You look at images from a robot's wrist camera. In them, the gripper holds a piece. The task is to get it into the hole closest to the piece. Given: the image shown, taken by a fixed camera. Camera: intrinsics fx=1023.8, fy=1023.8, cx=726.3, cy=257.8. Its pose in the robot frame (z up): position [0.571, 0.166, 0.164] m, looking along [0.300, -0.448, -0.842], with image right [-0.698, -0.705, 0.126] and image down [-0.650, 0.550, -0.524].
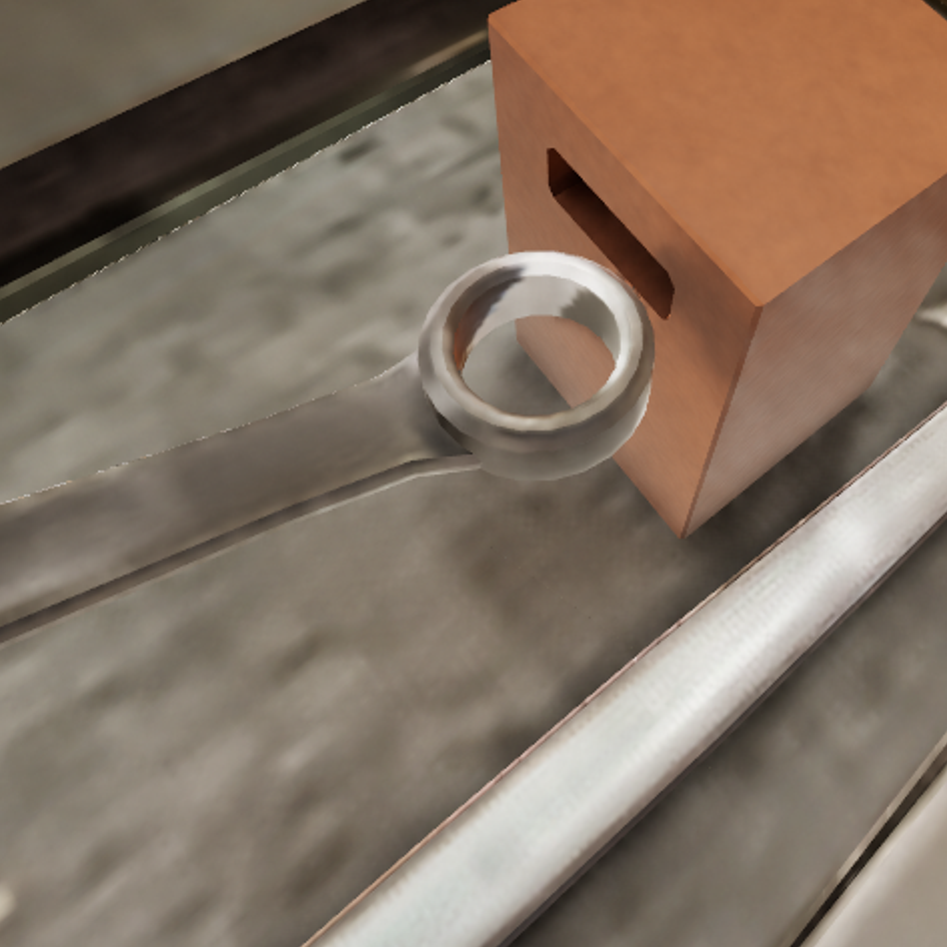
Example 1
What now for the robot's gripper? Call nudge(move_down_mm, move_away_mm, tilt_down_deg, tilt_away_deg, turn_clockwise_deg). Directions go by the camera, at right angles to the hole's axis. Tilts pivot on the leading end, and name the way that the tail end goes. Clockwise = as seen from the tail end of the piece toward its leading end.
nudge(-10.2, 13.2, 13, -4, 4)
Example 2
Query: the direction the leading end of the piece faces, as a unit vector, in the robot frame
[-0.30, -0.95, -0.03]
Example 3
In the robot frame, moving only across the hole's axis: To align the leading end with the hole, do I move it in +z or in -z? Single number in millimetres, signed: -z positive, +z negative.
+8
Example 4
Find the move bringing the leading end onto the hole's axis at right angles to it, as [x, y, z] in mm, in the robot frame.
[14.6, -0.9, -8.0]
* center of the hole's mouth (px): [607, 233]
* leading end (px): [642, 322]
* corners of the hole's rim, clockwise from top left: [546, 140], [676, 281], [667, 325], [548, 191]
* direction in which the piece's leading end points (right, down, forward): [0.88, -0.32, 0.36]
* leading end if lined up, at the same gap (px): [557, 264]
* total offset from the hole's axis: 17 mm
